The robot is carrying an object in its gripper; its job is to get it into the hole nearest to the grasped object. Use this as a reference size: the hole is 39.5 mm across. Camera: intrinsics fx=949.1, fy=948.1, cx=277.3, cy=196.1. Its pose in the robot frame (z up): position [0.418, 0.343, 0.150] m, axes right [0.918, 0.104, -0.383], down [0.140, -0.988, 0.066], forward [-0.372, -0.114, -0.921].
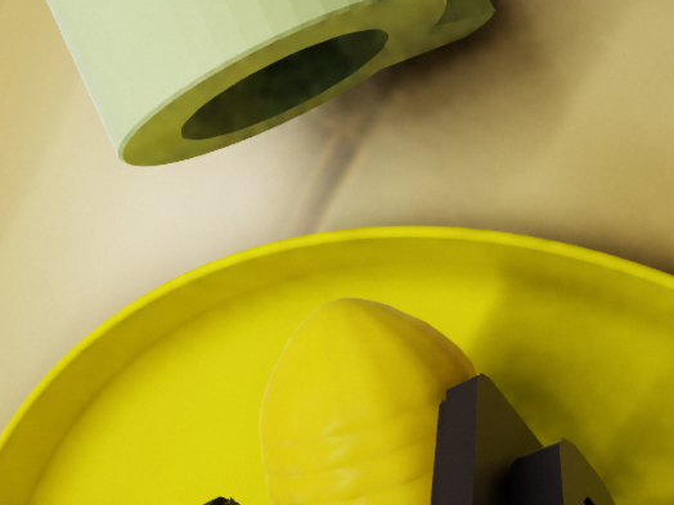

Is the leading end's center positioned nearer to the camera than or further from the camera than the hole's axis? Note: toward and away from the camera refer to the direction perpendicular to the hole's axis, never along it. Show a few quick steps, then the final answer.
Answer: Leading end at (332, 301), hole at (285, 87)
Gap along the axis ≈ 36.4 mm
Pushed straight in, it lands at (236, 99)
Its miss has a component of 10.3 px nearer to the camera
Scale that way ≈ 1.3 px/mm
Offset = 10.3 / 1.3 = 7.9 mm
Final answer: nearer
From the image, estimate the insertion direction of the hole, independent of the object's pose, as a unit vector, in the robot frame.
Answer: [-0.56, 0.83, 0.00]
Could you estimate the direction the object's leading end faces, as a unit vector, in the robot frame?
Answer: [-0.45, 0.89, -0.02]
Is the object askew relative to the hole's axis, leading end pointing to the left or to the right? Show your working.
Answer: Leading end at (332, 301)
30 mm back along its center line: (393, 482)
If it were straight, that would be at (415, 475)
The difference has a component of 23.4 px to the left
At about 6.37 px/mm, that's 23.4 / 6.37 = 3.7 mm
Its back end leans asin(3.7 / 30) = 7° that way, so its leading end points to the right
Final answer: right
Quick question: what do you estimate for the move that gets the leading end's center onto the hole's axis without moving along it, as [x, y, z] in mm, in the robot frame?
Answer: [4.2, 2.8, -10.3]
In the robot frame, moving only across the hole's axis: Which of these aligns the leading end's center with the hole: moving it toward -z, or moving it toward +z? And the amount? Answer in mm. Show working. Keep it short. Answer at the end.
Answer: Move to the right ≈ 8.3 mm, along [0.78, 0.53, -0.35]
Move further from the camera ≈ 7.9 mm, along [-0.29, -0.19, -0.94]
z: 8.3 × -0.35 + 7.9 × -0.94 = -10.3 mm
Final answer: -z, 10.3 mm
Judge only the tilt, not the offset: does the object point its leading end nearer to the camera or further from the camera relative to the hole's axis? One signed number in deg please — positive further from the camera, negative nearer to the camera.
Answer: -2
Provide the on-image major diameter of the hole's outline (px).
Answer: 229 px
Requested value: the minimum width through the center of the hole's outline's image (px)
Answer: 49 px
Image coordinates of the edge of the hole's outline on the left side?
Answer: (182, 137)
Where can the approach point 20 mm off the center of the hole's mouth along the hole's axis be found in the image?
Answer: (335, 191)
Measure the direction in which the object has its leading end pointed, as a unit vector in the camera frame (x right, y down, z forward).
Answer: [-0.32, -0.95, 0.08]
